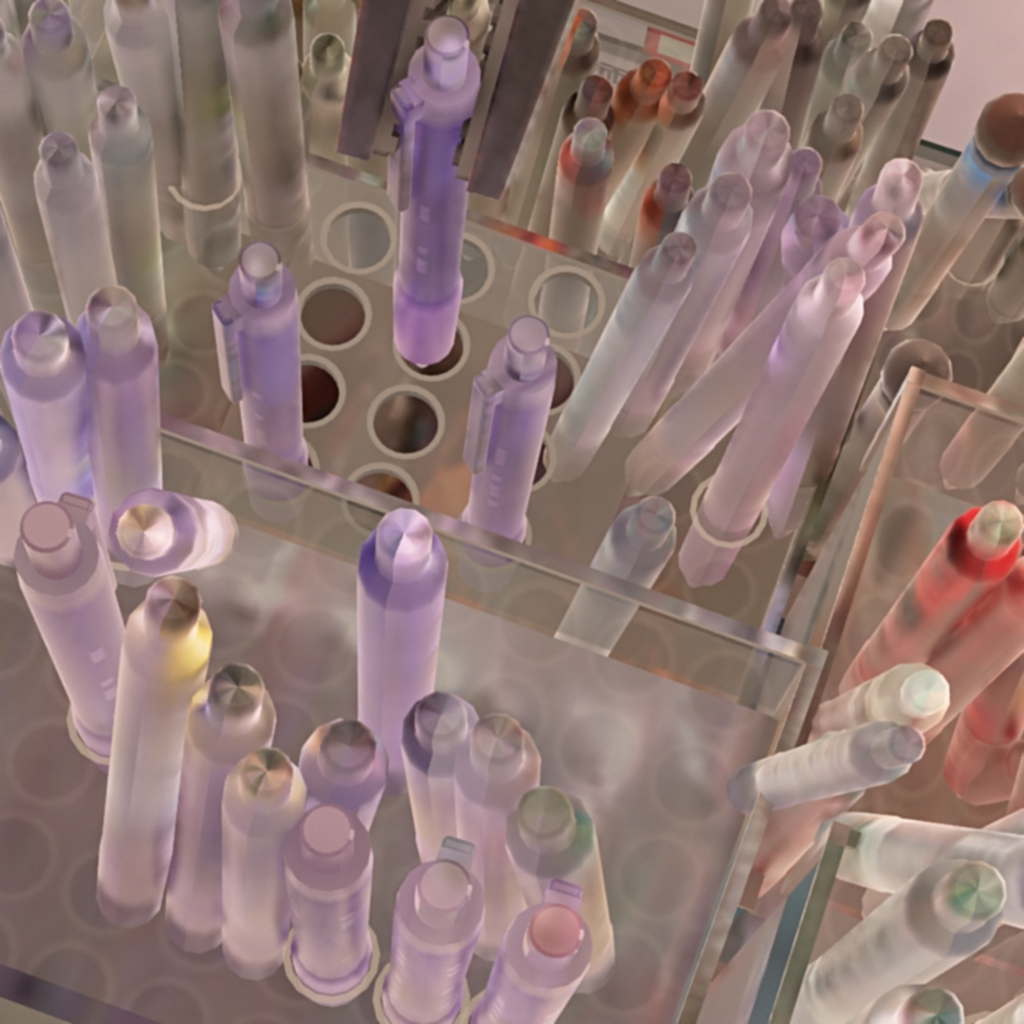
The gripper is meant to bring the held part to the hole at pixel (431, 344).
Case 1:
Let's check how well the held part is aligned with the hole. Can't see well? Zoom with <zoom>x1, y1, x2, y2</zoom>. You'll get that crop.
<zoom>320, 260, 510, 450</zoom>
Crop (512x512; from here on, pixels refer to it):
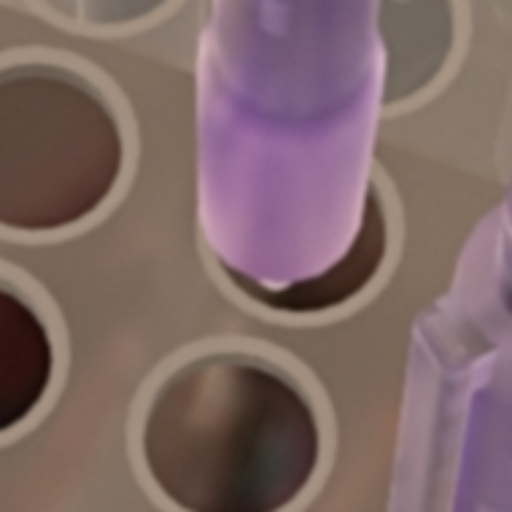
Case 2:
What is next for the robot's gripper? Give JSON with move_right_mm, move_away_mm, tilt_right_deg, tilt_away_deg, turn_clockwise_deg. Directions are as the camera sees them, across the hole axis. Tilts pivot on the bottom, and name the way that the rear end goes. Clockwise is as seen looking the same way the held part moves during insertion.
{"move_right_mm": 1.4, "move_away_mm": 5.3, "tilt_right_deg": 0, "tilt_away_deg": 0, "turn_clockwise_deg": 0}
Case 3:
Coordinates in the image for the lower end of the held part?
[274, 279]
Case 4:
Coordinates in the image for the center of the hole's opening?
[300, 227]
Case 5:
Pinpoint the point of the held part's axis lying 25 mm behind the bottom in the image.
[284, 160]
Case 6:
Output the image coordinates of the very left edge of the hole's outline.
[212, 220]
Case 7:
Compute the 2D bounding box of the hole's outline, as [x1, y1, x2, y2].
[212, 143, 388, 311]
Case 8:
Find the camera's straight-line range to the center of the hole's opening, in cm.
57.0 cm
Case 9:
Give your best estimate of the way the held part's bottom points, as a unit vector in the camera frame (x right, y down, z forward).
[-0.05, 0.25, 0.97]
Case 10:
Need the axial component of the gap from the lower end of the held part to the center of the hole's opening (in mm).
4.9
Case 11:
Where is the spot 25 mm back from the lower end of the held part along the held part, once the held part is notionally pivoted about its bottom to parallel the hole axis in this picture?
[283, 158]
